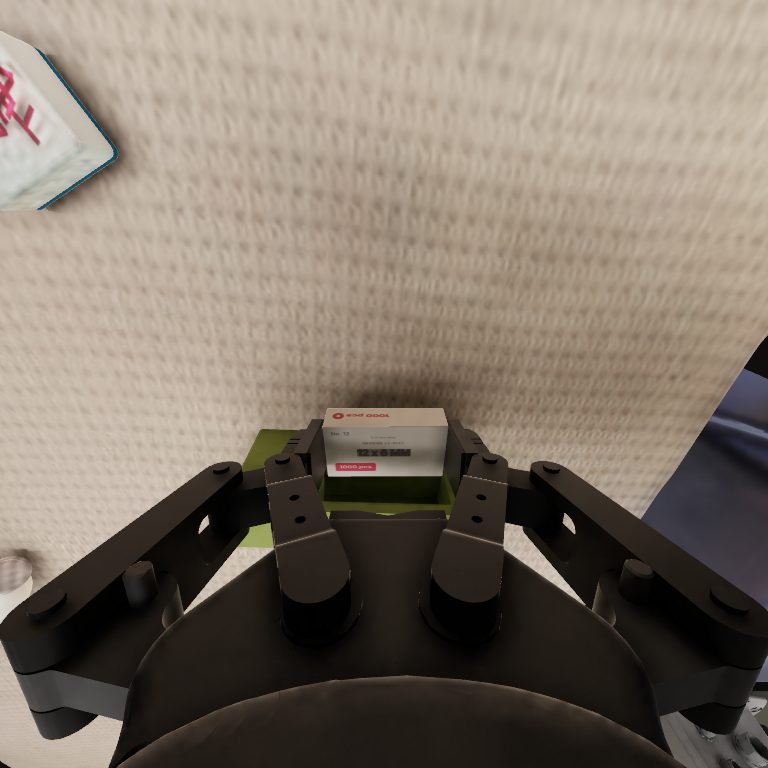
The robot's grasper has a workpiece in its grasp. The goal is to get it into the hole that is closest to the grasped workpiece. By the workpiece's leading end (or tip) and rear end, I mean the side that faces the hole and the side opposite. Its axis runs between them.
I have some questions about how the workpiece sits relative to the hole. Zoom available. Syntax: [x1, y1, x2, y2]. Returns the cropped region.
[270, 380, 500, 610]
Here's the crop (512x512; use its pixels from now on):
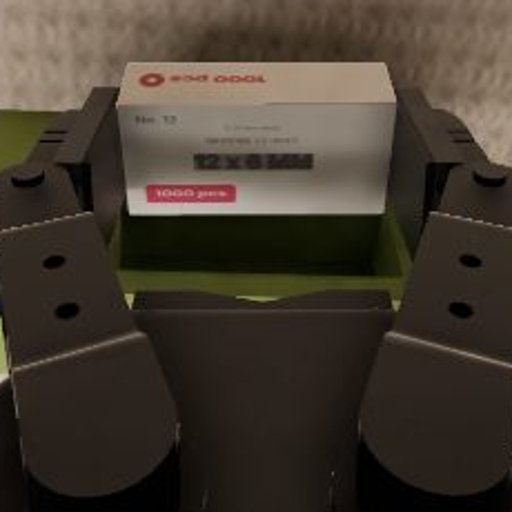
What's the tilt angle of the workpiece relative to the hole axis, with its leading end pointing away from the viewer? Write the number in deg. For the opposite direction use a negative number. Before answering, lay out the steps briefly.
Leading end at [256, 190]
20 mm back along its center line: [256, 120]
If it were straight, that would be at [263, 120]
The difference has a component of 0.7 px toward the viewer
At about 2.9 px/mm, that's 0.7 / 2.9 = 0.2 mm
Its rear end leans asin(0.2 / 20) = 1° that way, so its leading end points away from the viewer
So: +1
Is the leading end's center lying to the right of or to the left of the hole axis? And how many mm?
Left, 0.8 mm
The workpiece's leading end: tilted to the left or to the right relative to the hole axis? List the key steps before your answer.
Leading end at [256, 190]
20 mm back along its center line: [256, 120]
If it were straight, that would be at [263, 120]
The difference has a component of 6.7 px to the left
At about 4.72 px/mm, that's 6.7 / 4.72 = 1.4 mm
Its rear end leans asin(1.4 / 20) = 4° that way, so its leading end points to the right
So: Right
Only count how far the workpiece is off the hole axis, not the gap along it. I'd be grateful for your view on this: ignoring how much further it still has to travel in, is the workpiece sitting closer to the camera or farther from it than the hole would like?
farther
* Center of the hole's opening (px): [255, 235]
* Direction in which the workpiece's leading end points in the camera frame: [0.00, 0.87, 0.49]
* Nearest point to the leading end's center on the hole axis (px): [256, 224]
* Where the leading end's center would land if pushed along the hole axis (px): [255, 201]
